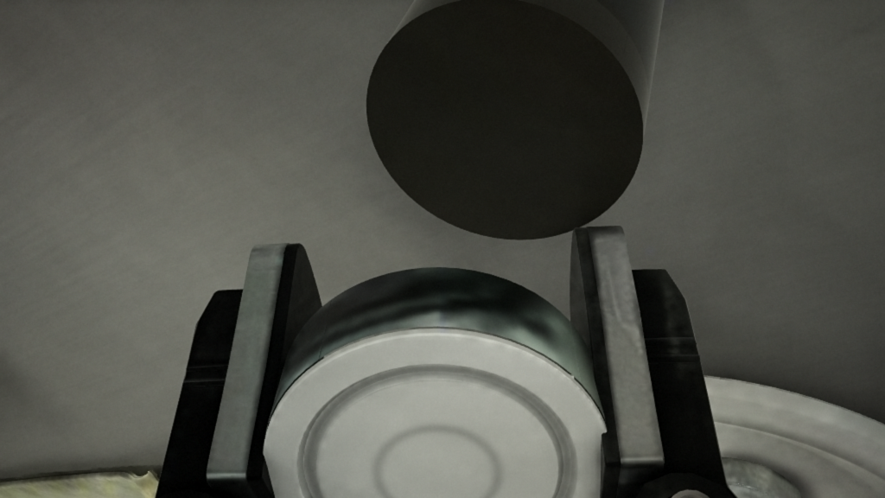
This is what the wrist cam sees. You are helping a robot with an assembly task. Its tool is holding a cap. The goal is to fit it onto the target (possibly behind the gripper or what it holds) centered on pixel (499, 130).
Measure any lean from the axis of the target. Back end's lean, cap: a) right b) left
a
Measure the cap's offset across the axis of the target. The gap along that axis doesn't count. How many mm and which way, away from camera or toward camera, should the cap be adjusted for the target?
18 mm toward the camera.
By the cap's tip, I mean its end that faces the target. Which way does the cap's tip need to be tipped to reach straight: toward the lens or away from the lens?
Toward the lens, by 14°.
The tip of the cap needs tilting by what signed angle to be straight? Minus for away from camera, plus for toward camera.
+14°
